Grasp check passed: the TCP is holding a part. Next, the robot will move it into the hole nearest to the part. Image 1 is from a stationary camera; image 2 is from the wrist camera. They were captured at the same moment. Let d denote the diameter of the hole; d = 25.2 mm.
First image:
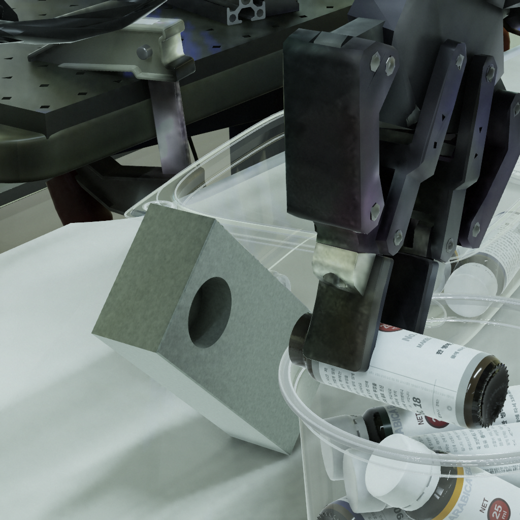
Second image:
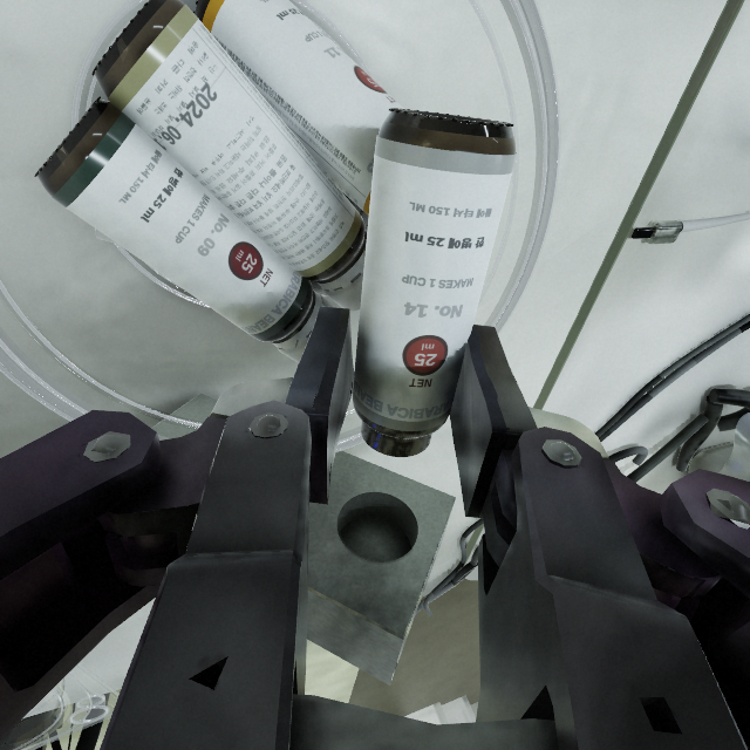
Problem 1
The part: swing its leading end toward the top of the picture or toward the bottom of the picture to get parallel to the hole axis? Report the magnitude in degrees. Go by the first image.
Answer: down, 0.9°

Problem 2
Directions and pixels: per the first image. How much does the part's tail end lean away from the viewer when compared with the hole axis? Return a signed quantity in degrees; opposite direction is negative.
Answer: +0.2
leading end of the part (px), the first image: [303, 338]
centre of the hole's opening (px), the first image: [210, 312]
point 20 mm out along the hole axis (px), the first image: [258, 326]
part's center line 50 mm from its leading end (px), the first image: [436, 378]
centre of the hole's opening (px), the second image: [377, 524]
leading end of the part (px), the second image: [395, 431]
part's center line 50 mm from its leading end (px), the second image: [429, 236]
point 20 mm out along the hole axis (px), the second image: [385, 480]
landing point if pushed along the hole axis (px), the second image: [379, 524]
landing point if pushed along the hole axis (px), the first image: [209, 312]
